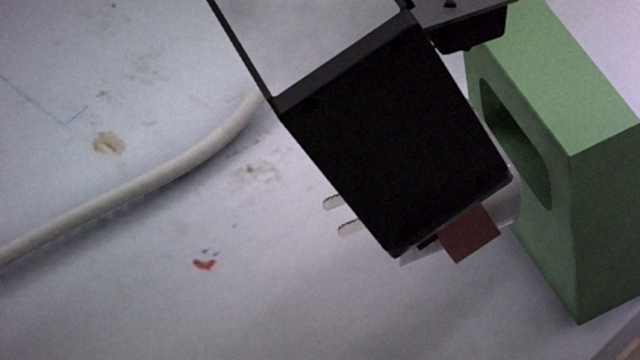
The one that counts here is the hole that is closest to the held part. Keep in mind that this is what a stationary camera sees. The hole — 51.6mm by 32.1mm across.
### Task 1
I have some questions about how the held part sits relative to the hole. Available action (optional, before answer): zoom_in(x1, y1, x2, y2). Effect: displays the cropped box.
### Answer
zoom_in(250, 0, 610, 360)
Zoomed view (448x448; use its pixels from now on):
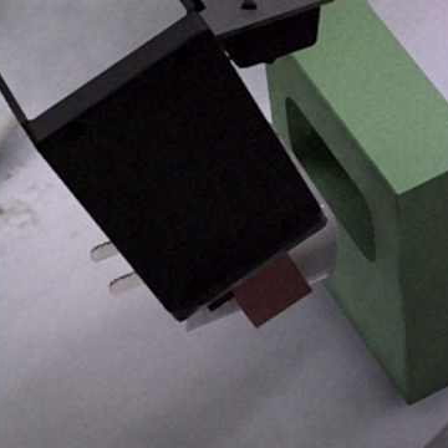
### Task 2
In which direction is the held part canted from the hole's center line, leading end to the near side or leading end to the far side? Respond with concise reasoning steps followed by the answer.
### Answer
If it were straight, the held part would be seen about 76° from end-on
It's seen about 72° from end-on
Its back end leans 76 - 72 = 4° to the near side, so its leading end points to the far side
Answer: Far side
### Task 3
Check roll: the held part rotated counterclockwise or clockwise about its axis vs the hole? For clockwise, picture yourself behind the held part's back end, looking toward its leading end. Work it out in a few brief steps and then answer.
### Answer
Across its leading end, its midline runs from [264, 138] to [341, 252]
Matched to the hole, that would run from [264, 140] to [341, 250]
So it's rolled about 2° clockwise
Answer: Clockwise
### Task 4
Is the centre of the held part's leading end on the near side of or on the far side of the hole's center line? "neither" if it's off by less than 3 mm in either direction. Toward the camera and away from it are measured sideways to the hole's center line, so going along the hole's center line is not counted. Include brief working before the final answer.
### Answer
Leading end at [302, 194], hole at [329, 179]
Gap along the axis ≈ 9.1 mm
Pushed straight in, it lands at [329, 180]
Its miss has a component of 0.5 px to the far side
Scale that way ≈ 0.91 px/mm
Offset = 0.5 / 0.91 = 0.5 mm
Answer: neither
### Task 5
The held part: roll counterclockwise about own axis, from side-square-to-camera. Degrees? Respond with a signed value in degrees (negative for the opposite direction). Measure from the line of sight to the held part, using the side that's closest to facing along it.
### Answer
34
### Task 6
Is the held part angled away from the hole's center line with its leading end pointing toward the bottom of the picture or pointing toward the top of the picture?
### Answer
Down
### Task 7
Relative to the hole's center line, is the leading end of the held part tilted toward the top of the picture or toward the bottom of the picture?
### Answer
Down
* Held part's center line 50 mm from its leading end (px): [145, 256]
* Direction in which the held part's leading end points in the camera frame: [0.91, -0.36, 0.22]
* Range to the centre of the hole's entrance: 62.0 cm
